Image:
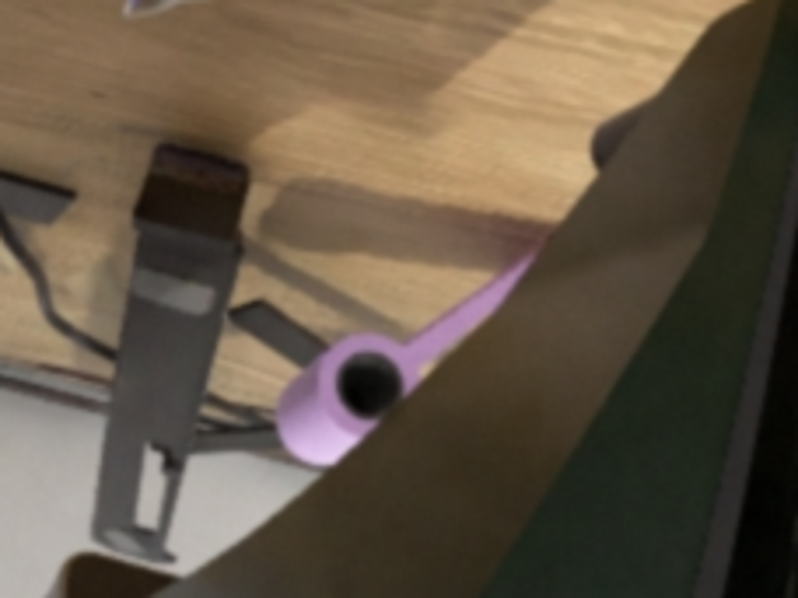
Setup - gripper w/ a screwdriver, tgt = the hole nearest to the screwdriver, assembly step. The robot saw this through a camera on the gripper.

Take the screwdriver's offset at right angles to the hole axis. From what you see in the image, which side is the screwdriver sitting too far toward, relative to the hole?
The left
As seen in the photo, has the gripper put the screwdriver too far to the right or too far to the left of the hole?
It has put it too far to the left.
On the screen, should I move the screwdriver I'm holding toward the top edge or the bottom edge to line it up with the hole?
bottom
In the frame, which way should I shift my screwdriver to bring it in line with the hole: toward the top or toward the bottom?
bottom
